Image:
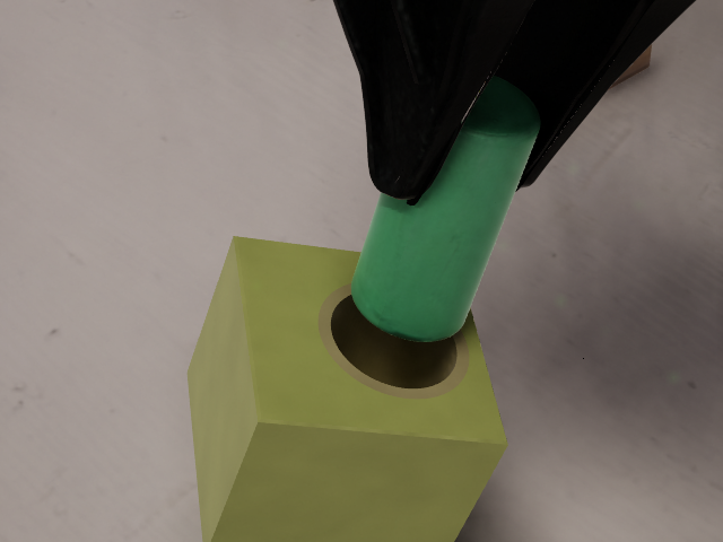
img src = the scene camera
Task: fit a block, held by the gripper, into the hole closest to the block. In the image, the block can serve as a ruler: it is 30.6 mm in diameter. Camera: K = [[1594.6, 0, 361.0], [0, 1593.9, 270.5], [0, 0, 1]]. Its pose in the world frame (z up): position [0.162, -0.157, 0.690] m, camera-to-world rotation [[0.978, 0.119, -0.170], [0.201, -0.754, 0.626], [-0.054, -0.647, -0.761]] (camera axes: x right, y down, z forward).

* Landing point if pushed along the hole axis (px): (404, 309)

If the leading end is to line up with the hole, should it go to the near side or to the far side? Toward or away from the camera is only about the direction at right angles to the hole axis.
Near side

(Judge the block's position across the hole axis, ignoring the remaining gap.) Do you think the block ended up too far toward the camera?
No

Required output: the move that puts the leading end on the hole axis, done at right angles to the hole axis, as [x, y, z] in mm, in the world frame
[-0.4, -11.4, 2.5]
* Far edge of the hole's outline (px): (412, 298)

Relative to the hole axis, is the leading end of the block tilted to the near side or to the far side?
Near side

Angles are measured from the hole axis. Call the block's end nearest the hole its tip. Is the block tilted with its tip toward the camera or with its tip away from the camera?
It's tilted 3° with its tip toward the camera.

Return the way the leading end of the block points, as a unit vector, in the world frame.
[-0.26, -0.26, -0.93]
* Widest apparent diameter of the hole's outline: 133 px
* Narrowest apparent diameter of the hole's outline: 89 px
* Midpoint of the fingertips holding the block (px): (475, 191)
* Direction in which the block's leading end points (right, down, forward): [-0.25, 0.77, 0.59]

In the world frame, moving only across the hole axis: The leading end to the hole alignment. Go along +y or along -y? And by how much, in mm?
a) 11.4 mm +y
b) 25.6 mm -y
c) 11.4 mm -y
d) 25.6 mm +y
c
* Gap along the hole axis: 1.8 mm

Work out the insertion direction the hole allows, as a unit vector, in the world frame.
[-0.32, -0.20, -0.93]
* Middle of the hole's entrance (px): (394, 338)

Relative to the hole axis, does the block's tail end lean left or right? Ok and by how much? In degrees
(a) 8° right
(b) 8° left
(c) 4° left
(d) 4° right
c

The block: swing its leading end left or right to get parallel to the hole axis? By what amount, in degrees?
Left, 4°
